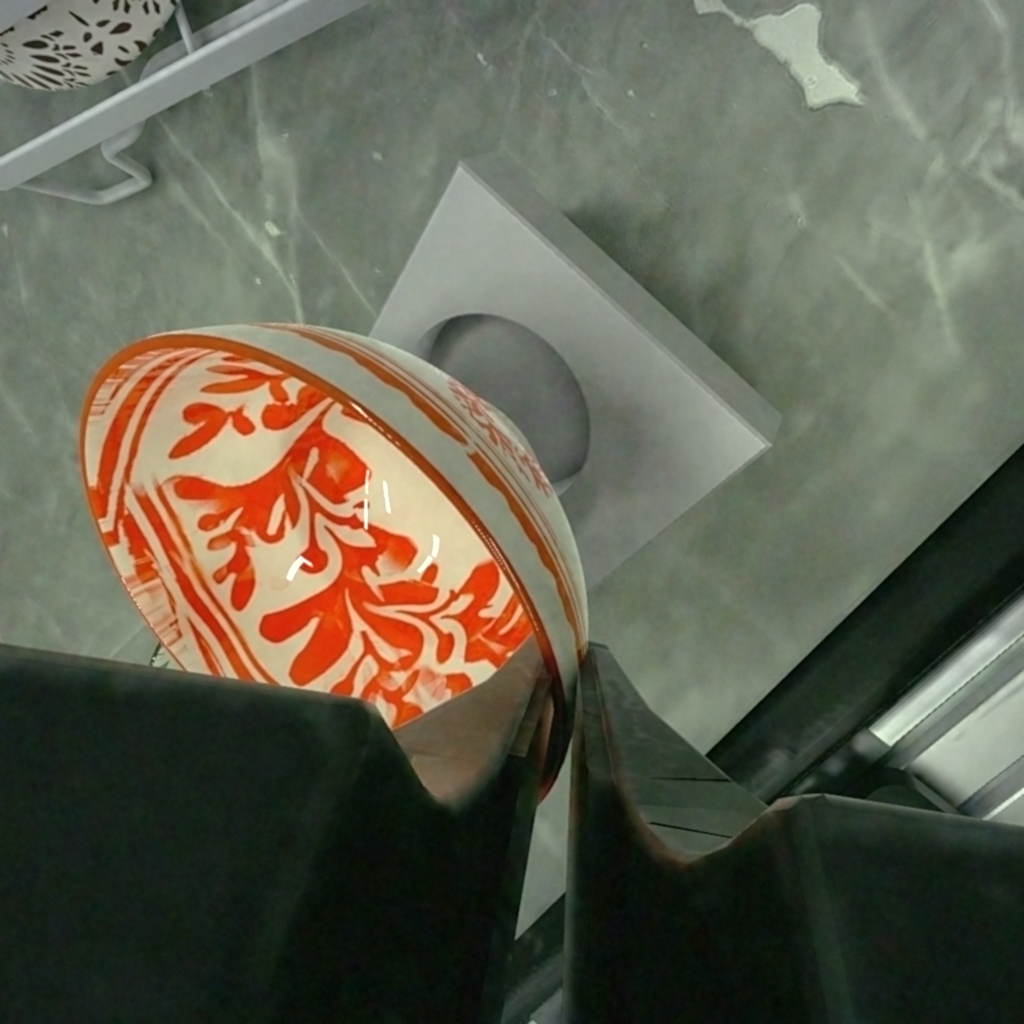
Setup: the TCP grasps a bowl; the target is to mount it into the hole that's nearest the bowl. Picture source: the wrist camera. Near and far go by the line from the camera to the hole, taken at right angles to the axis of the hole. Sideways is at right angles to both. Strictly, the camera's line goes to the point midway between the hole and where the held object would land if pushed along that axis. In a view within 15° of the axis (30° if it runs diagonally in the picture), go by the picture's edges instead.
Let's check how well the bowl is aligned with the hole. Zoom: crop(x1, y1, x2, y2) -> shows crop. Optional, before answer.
crop(130, 170, 700, 740)
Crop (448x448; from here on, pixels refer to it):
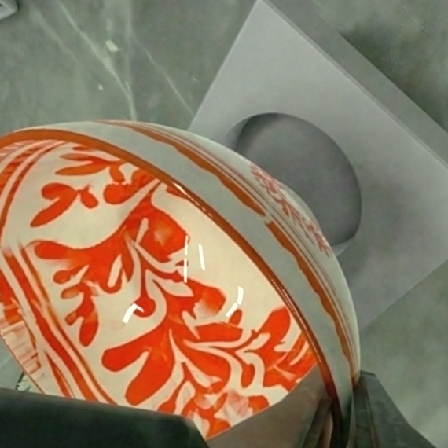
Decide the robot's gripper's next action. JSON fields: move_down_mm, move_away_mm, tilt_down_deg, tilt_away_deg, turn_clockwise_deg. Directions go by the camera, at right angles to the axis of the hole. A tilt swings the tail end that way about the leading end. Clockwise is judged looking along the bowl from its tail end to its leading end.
{"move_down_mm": -5.6, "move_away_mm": -12.4, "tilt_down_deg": 1, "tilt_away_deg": -3, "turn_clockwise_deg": 0}
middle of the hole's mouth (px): [284, 194]
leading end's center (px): [262, 237]
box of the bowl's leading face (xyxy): [203, 170, 327, 297]
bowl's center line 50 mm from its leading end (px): [165, 325]
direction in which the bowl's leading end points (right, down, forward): [0.47, -0.51, 0.73]
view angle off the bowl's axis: 44°
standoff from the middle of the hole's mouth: 8 mm
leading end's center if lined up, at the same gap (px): [272, 204]
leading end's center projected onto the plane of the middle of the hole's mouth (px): [274, 226]
